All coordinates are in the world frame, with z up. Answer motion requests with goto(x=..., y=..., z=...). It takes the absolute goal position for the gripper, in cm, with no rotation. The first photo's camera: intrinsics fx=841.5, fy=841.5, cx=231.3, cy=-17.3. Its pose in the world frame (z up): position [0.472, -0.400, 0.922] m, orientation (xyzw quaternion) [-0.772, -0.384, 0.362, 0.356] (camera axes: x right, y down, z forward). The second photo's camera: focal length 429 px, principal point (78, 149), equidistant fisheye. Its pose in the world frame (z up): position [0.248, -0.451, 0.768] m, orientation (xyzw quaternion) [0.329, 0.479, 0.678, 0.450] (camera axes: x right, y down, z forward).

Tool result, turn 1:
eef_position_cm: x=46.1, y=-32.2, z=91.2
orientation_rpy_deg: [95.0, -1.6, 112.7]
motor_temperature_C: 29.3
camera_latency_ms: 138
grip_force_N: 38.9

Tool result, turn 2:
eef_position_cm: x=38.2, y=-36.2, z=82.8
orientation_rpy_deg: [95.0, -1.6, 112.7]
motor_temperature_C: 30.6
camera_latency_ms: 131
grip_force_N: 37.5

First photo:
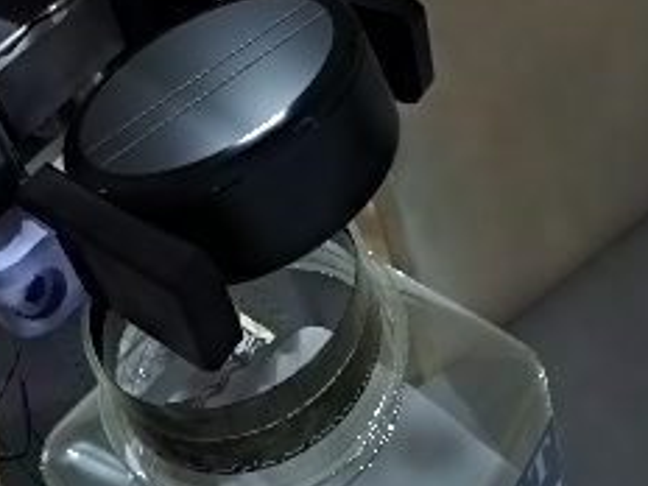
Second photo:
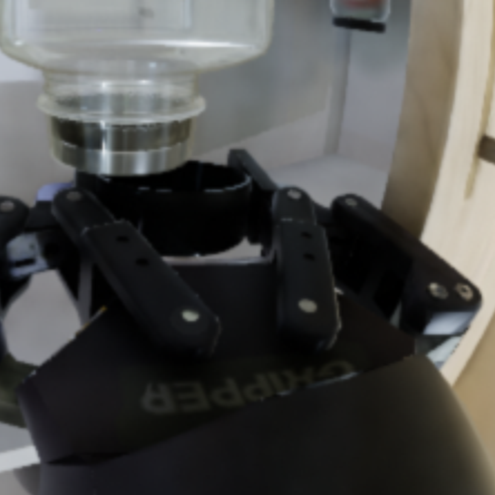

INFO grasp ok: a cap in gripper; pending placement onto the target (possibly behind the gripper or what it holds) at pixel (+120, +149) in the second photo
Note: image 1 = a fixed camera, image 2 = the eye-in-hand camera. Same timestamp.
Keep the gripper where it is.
goto(x=38.2, y=-36.2, z=82.8)
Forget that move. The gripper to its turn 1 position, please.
goto(x=46.1, y=-32.2, z=91.2)
